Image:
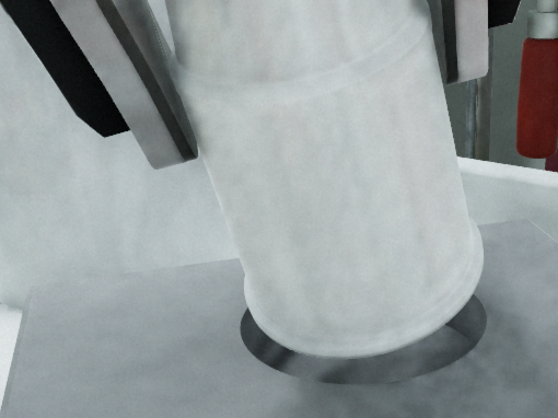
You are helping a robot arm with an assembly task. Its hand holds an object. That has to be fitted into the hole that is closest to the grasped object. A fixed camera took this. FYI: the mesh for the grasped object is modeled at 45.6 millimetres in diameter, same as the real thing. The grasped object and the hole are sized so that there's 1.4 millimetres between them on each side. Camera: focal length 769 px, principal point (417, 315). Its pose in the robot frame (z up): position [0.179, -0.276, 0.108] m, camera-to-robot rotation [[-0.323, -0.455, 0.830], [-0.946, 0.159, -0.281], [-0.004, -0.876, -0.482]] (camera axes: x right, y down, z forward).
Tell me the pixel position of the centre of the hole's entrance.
(364, 316)
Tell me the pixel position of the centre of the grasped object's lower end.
(364, 268)
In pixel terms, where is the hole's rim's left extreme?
(240, 321)
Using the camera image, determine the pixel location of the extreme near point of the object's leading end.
(375, 357)
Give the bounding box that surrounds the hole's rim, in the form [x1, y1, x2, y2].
[240, 264, 486, 384]
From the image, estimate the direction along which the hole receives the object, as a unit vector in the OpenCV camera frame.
[0.00, 0.88, 0.48]
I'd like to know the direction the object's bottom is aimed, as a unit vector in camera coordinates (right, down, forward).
[0.15, 0.68, 0.72]
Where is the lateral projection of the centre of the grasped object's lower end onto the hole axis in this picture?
(362, 267)
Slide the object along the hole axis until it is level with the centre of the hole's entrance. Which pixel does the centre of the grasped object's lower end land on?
(366, 317)
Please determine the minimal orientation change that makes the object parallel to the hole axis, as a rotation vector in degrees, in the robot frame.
[14, 14, 0]
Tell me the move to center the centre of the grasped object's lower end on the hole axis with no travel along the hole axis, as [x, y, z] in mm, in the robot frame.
[0.8, 0.2, 0.0]
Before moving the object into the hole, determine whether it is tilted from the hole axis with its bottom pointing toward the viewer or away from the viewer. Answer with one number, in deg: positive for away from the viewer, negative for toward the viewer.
17
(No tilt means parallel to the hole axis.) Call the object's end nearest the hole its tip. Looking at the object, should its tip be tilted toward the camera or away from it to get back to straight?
toward
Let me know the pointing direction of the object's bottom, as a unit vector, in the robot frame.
[0.23, -0.24, -0.94]
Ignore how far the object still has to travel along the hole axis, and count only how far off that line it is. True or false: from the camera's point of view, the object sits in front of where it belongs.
True
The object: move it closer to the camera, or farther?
Farther
